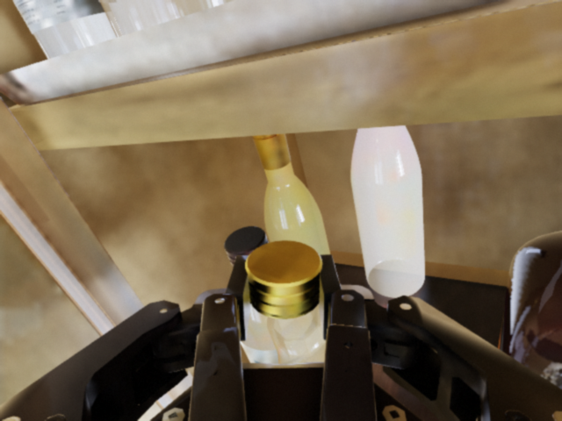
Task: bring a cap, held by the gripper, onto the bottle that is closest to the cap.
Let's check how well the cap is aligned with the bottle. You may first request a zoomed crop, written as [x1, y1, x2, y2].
[200, 210, 400, 410]
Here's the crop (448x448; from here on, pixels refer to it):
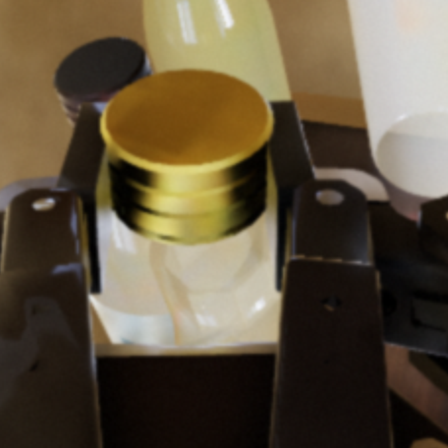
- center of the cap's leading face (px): (189, 185)
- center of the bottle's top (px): (213, 241)
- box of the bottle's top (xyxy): [149, 190, 279, 300]
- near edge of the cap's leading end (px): (210, 244)
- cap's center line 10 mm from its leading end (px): (188, 147)
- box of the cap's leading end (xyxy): [108, 134, 272, 246]
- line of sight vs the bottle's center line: 41°
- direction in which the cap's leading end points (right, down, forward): [0.04, 0.89, 0.46]
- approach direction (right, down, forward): [0.25, 0.82, 0.52]
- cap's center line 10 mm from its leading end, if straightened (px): (177, 151)
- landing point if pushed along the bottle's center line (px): (220, 274)
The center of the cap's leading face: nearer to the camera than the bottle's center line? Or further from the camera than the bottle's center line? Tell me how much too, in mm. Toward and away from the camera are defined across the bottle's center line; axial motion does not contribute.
nearer, 10 mm
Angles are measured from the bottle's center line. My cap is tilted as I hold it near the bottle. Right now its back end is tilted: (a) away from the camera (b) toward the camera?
a
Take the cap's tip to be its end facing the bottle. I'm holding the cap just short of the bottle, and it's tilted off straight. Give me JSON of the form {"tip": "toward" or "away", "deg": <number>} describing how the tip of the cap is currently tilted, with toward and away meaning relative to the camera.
{"tip": "toward", "deg": 2}
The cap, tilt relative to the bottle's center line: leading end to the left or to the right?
left
